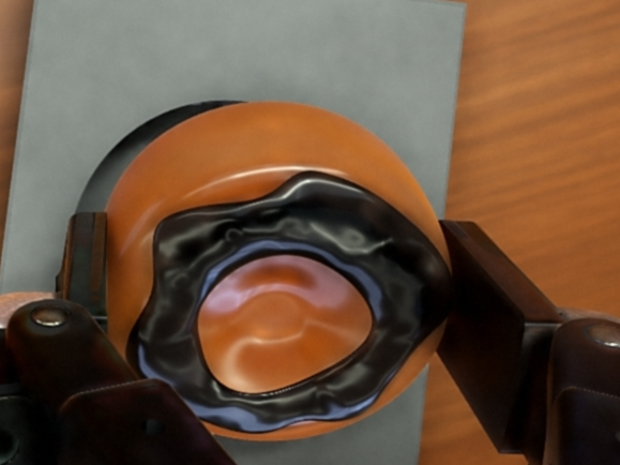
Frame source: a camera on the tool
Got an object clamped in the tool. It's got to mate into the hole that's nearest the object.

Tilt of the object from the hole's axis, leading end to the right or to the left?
Right
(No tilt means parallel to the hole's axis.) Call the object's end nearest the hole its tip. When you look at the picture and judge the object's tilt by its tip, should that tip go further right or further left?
The tip should go further left.
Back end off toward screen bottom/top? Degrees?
Toward screen bottom, 28°
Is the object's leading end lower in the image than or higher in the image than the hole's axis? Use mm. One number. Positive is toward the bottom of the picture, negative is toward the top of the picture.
-5.8
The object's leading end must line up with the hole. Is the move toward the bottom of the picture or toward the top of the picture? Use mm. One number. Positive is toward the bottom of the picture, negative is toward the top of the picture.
5.8
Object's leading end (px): [257, 237]
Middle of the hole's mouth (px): [227, 259]
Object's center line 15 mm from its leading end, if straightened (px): [280, 245]
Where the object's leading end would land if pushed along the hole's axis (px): [238, 230]
